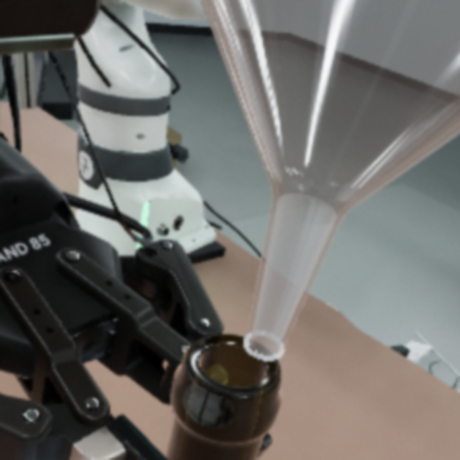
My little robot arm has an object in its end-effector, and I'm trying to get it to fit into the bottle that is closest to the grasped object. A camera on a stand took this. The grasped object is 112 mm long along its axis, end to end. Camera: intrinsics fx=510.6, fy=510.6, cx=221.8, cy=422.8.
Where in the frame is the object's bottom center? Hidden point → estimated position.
(263, 347)
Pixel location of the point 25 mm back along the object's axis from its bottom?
(286, 274)
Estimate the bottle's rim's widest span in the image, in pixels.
70
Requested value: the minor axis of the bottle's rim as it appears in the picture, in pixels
43
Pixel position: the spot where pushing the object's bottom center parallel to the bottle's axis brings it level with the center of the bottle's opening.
(261, 354)
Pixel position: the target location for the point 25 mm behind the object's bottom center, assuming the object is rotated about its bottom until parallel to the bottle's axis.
(285, 270)
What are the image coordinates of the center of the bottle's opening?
(233, 363)
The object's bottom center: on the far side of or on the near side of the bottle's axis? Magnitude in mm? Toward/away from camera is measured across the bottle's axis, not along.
8 mm to the far side
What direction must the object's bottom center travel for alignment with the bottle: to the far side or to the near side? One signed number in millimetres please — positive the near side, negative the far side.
8
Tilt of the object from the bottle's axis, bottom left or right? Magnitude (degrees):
1° left
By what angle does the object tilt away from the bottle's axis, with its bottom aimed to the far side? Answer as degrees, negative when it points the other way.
4
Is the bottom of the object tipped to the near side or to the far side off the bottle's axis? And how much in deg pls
4° to the far side
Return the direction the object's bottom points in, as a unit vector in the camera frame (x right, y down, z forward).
[-0.18, 0.64, 0.74]
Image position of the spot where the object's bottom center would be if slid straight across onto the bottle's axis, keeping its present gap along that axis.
(235, 356)
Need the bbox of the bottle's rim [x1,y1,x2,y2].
[199, 341, 268, 386]
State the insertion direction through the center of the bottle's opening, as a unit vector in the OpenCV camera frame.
[-0.17, 0.70, 0.70]
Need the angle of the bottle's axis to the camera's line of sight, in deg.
53
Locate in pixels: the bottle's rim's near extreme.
(227, 384)
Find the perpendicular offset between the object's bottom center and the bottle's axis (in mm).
10
